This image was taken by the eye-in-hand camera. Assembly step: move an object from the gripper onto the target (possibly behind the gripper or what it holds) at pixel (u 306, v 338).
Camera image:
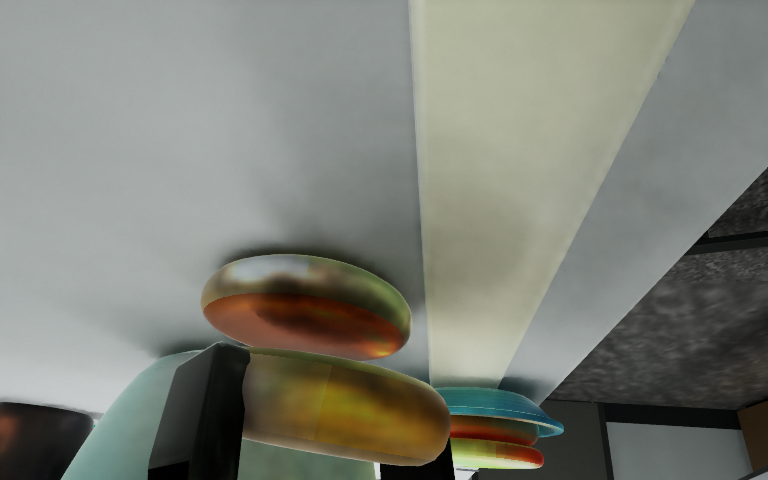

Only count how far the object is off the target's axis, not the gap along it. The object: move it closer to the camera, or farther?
Farther

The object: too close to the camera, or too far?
Too close

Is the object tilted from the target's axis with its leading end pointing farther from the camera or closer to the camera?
closer

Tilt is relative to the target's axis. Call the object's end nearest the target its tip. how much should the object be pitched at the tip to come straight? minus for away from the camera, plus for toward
-7°

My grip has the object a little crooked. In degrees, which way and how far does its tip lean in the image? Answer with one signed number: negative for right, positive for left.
-5°

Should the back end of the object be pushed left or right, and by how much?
Right, 5°

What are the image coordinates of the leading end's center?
x=337, y=367

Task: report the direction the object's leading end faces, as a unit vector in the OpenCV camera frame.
[0.18, -0.91, 0.38]

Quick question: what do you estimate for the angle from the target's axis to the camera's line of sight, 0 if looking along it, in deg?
74 deg

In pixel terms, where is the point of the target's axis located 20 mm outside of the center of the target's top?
x=295, y=404

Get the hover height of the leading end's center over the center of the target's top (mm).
13.5 mm

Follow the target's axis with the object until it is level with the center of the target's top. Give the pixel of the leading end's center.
x=343, y=318

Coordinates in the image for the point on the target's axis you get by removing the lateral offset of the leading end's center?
x=299, y=382
